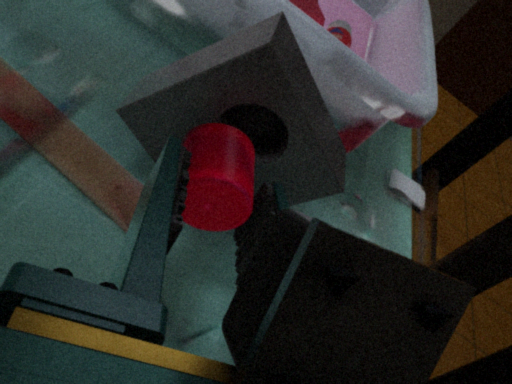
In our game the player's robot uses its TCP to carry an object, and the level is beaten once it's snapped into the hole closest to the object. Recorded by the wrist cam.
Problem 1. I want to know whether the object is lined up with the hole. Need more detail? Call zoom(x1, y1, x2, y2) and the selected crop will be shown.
zoom(140, 30, 360, 250)
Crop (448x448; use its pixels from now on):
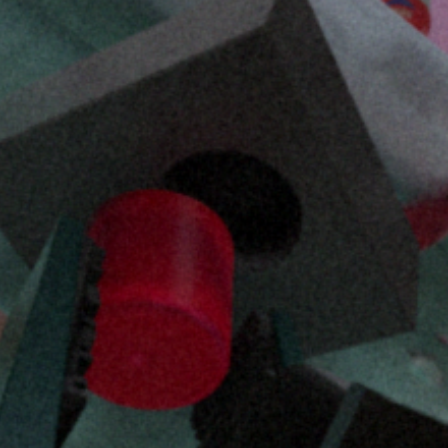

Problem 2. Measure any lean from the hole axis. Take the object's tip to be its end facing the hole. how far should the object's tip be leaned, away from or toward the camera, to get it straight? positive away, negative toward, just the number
+3°

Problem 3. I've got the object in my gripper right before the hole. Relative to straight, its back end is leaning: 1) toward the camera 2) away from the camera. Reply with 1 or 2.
2

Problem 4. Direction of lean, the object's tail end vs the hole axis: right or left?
right

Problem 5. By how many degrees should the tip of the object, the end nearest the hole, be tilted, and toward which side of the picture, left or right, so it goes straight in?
9° to the right

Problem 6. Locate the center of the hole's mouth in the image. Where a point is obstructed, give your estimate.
x=226, y=215

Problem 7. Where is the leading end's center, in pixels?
x=158, y=247

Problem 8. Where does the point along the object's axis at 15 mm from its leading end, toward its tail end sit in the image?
x=149, y=303

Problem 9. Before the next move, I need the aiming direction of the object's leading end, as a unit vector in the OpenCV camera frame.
[0.05, -0.73, 0.68]

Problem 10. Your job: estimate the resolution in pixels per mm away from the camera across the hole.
4.0

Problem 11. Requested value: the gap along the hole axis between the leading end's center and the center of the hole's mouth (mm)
15.7

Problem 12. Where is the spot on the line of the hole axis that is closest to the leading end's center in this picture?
x=211, y=260

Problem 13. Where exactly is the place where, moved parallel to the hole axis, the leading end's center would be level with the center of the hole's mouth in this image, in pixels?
x=178, y=203

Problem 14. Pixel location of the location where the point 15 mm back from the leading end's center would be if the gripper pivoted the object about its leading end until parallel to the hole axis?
x=137, y=295
